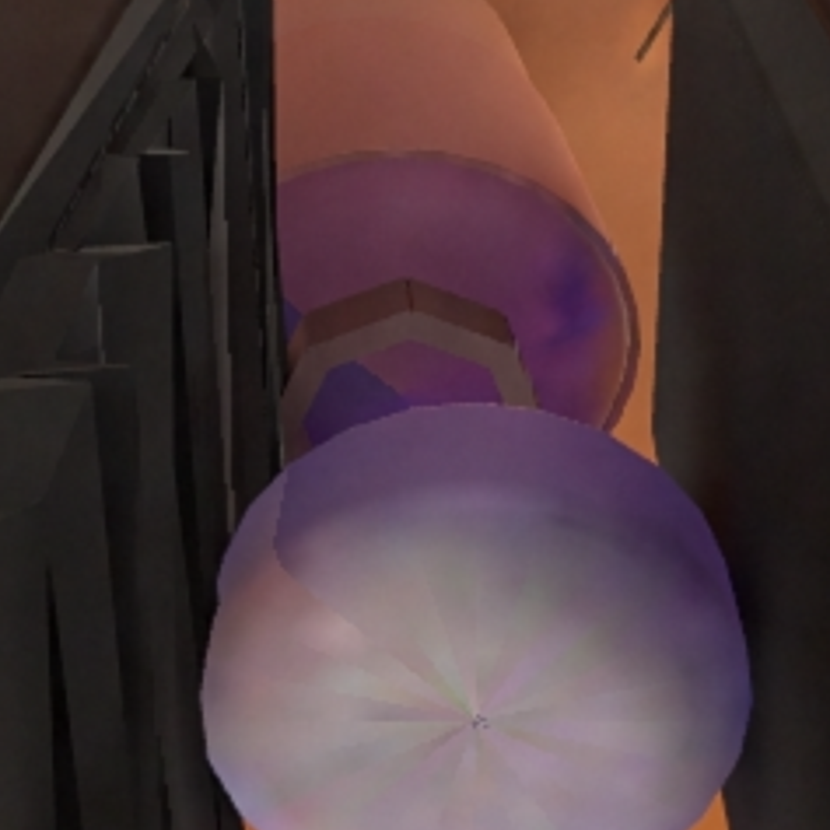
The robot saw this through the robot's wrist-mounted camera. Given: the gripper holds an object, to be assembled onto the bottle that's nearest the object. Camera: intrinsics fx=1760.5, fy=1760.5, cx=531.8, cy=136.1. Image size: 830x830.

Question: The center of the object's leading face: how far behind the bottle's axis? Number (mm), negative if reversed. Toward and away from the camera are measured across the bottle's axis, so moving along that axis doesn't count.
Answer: -5.5

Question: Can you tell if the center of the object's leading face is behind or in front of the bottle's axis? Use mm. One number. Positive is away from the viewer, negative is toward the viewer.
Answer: -5.5

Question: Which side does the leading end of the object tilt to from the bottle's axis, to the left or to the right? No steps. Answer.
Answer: Right

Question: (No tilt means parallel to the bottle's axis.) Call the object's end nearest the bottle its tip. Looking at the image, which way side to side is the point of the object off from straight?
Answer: Right

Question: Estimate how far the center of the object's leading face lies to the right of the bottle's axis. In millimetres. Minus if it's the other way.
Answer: +1.8

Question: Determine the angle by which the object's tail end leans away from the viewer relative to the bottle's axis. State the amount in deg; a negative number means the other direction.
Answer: -4

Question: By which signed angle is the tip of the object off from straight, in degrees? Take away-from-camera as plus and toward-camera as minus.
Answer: +4°
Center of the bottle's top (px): (407, 440)
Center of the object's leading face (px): (475, 596)
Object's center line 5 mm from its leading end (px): (476, 677)
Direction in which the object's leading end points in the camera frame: [-0.04, -0.28, 0.96]
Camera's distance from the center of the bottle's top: 8.5 cm
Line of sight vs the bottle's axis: 30 degrees
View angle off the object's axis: 31 degrees
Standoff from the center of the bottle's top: 21.0 mm
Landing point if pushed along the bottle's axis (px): (429, 331)
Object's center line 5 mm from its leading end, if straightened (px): (490, 685)
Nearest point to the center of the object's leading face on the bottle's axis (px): (445, 730)
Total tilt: 6 degrees
